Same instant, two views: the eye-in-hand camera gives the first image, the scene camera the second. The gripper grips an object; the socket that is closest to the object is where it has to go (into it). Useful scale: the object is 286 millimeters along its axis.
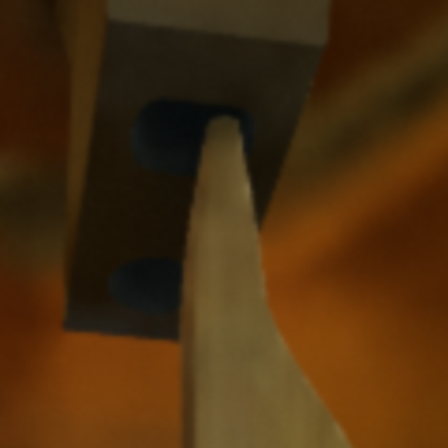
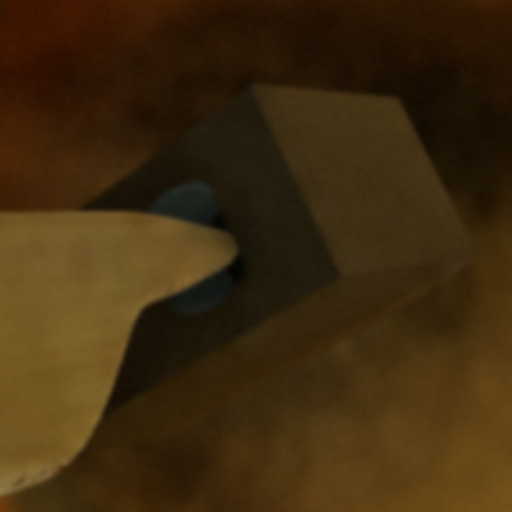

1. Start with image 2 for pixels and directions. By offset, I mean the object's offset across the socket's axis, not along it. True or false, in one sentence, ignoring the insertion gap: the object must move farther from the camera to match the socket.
True, it must move farther from the camera.
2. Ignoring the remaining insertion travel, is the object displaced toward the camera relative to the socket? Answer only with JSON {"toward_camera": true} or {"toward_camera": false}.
{"toward_camera": true}
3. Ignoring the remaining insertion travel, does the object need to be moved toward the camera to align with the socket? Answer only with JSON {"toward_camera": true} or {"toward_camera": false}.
{"toward_camera": false}
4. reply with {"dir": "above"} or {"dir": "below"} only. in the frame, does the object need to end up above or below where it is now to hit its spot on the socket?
{"dir": "above"}
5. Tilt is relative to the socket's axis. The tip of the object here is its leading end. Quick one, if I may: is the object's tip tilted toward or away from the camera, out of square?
Away
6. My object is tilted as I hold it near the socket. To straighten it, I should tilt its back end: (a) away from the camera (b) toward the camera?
a
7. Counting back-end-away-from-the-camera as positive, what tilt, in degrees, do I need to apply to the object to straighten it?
6 degrees
